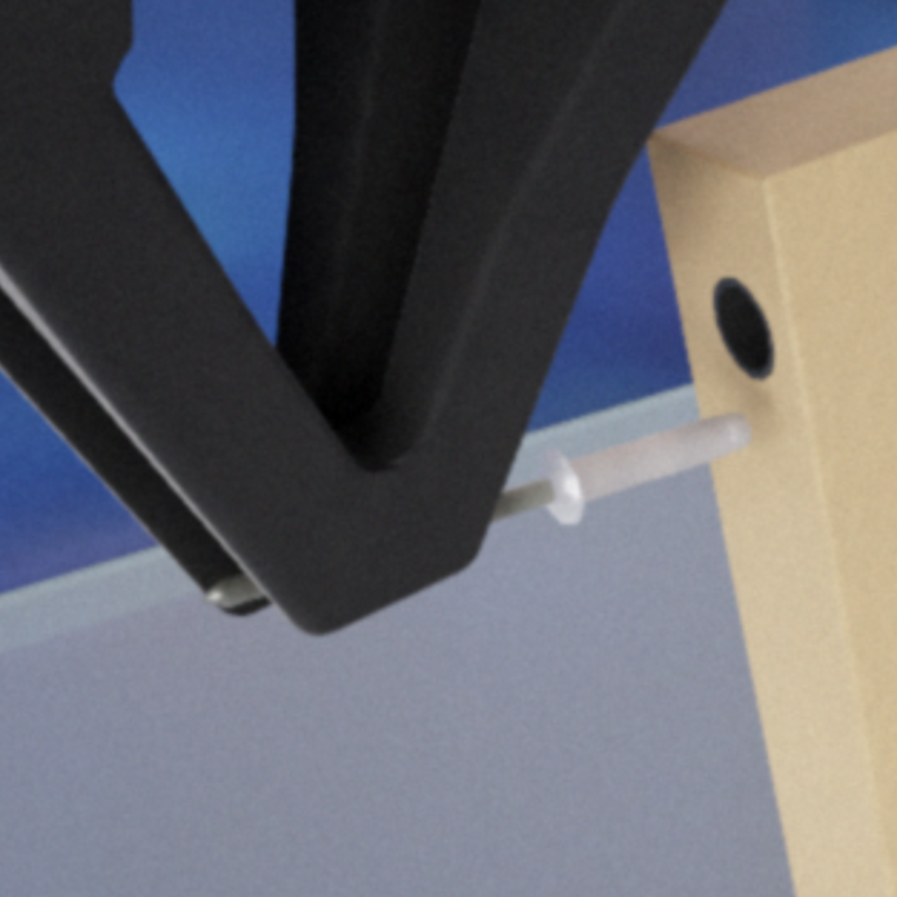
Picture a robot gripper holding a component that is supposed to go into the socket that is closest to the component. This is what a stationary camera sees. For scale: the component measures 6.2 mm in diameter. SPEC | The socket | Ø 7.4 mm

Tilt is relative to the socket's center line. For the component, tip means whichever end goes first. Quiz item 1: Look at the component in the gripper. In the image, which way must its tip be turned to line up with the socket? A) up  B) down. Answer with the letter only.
A
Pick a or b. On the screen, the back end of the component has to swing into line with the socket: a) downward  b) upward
a
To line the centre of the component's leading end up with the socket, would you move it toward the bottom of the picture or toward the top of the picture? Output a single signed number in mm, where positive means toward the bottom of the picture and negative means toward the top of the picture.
-7.4
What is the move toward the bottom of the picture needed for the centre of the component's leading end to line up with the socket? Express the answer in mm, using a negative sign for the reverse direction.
-7.4
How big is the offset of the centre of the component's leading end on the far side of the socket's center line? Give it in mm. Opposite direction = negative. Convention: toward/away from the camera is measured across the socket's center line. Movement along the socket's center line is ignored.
-0.2
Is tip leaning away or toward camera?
away
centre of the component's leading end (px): [747, 427]
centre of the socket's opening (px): [743, 328]
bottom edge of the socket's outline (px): [761, 371]
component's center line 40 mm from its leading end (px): [289, 572]
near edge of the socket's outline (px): [762, 320]
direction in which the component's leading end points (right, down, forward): [0.76, -0.33, 0.56]
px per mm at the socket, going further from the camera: 5.6
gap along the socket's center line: 3.2 mm
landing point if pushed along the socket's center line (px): [780, 413]
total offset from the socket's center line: 7.4 mm
